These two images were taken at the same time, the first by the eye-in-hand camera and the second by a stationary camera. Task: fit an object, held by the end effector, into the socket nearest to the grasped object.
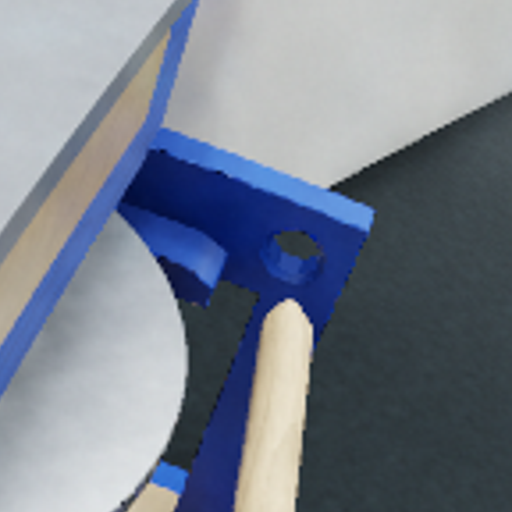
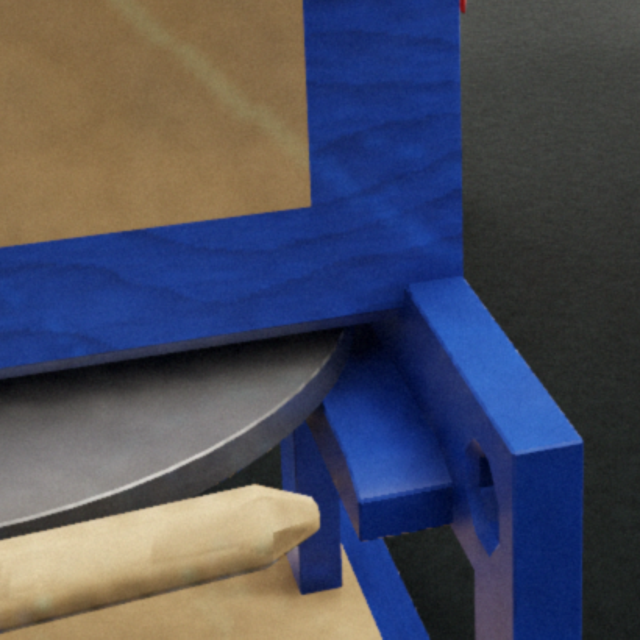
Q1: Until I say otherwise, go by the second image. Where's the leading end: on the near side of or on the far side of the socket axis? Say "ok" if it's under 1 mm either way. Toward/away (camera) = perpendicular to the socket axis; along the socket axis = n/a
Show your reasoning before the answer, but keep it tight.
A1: The second image: leading end at (315, 514), socket at (482, 496)
The first image: leading end at (289, 307), socket at (293, 255)
Let g be the gap along the axis, d the offset away from the second image's camera, and s the offset downward in the second image
s ≈ -1.6 mm
In the second image it looks 17.4 mm out along the axis: 0.97 g + 0.25 d = 17.4
In the first image it looks 2.5 mm across the axis (right is positive): -0.85 d + 0.53 s = 2.5
Solving: g = 19.0 mm, d = -3.9 mm
Final answer: Near side
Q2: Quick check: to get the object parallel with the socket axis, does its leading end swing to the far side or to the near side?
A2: Near side
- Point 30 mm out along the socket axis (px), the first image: (254, 356)
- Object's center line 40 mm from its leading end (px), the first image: (268, 472)
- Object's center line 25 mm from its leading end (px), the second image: (74, 569)
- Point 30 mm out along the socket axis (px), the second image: (208, 551)
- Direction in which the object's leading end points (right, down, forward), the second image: [0.89, -0.10, 0.44]
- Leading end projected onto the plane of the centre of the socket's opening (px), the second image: (488, 479)
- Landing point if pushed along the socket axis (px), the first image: (312, 246)
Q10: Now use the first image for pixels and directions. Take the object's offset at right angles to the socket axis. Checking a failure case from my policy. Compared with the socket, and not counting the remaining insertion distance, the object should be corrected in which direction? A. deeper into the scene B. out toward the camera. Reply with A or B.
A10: A
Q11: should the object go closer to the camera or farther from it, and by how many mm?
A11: farther from the camera, 3.4 mm
